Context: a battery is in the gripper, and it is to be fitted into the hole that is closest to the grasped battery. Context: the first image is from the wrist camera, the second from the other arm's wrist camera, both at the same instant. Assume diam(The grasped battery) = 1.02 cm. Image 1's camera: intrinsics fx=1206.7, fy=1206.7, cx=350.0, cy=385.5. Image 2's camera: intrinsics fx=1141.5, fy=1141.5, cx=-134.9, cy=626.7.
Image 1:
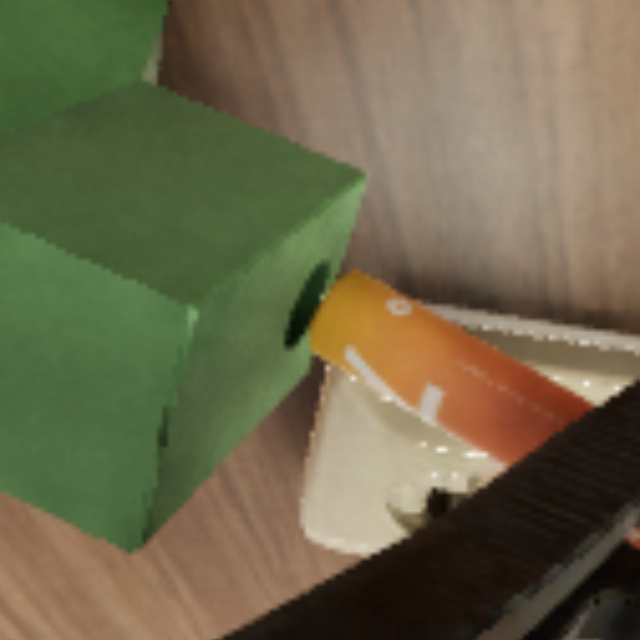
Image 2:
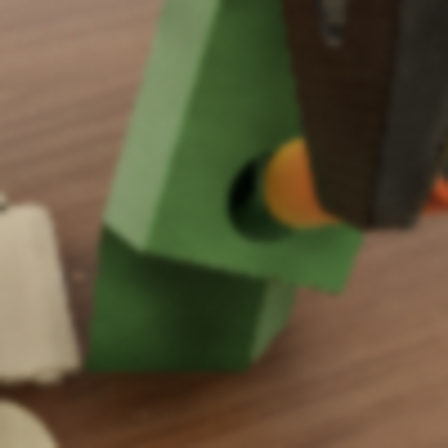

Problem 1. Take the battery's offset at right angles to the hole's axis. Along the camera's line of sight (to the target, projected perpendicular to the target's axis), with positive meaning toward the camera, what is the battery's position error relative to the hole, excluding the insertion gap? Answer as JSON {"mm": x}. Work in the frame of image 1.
{"mm": 3.3}
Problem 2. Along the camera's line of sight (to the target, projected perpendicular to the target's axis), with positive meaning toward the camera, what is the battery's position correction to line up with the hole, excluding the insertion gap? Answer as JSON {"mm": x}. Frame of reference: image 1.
{"mm": -3.3}
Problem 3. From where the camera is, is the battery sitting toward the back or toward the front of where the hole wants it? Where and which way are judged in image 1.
front
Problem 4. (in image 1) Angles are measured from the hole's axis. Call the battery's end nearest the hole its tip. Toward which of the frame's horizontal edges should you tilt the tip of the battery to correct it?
Toward the bottom edge
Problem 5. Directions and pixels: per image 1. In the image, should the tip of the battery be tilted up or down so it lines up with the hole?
down
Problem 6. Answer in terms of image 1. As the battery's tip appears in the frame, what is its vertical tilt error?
Tip tilted up
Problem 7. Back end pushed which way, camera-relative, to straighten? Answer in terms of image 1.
Away from the camera.
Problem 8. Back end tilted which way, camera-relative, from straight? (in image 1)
Toward the camera.
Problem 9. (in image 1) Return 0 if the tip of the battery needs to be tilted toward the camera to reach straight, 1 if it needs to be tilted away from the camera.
0
